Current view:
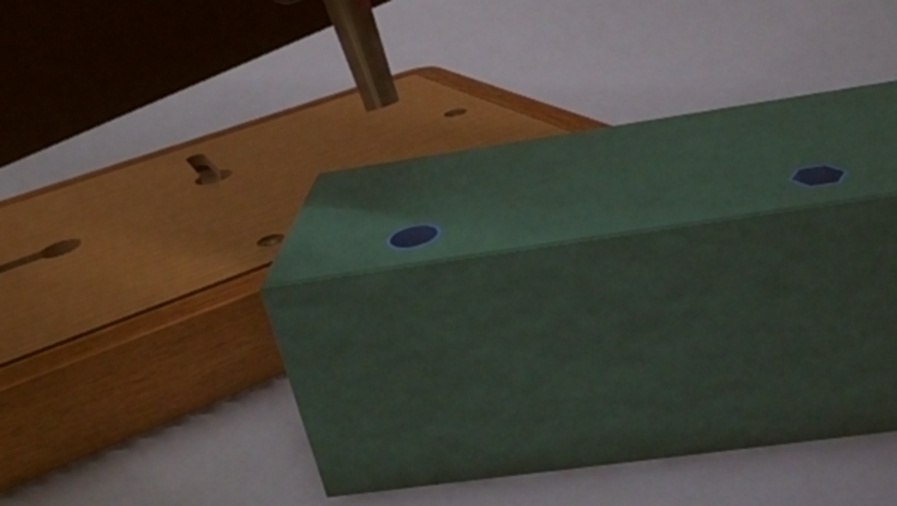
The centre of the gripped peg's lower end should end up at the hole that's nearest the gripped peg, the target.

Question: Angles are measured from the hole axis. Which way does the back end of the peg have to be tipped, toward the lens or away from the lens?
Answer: Toward the lens
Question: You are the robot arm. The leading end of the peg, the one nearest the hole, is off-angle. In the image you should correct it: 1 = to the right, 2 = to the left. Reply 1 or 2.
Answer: 2
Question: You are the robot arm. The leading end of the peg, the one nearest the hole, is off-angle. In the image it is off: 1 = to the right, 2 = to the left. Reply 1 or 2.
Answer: 1
